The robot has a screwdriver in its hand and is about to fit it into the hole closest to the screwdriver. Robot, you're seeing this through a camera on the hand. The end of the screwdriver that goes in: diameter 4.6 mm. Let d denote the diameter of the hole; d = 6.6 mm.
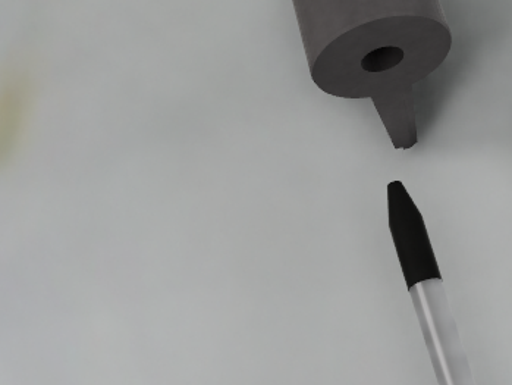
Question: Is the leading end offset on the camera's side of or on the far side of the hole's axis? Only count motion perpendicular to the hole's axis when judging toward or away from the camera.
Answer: camera's side
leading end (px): (393, 181)
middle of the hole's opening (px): (382, 59)
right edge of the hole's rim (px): (404, 52)
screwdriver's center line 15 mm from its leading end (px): (425, 285)
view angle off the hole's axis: 58.8 degrees
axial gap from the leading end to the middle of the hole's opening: 21.4 mm
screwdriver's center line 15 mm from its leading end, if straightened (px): (425, 286)
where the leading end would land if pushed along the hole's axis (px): (354, 49)
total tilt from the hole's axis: 0.9 degrees
